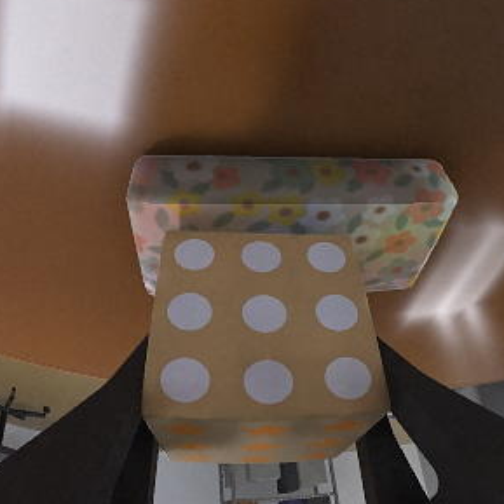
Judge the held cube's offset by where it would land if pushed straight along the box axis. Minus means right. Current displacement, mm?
15.2 mm
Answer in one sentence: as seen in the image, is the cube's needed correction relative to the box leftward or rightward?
Its needed correction is rightward.
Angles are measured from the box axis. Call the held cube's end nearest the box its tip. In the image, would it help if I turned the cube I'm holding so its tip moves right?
No
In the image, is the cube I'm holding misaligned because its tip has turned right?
Yes
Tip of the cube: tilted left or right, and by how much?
Right by 2°
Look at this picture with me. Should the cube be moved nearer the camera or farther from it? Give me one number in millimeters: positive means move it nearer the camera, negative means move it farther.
+5.3 mm
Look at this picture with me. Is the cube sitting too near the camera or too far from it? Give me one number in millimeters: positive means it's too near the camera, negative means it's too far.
-5.3 mm
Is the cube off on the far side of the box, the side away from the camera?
Yes
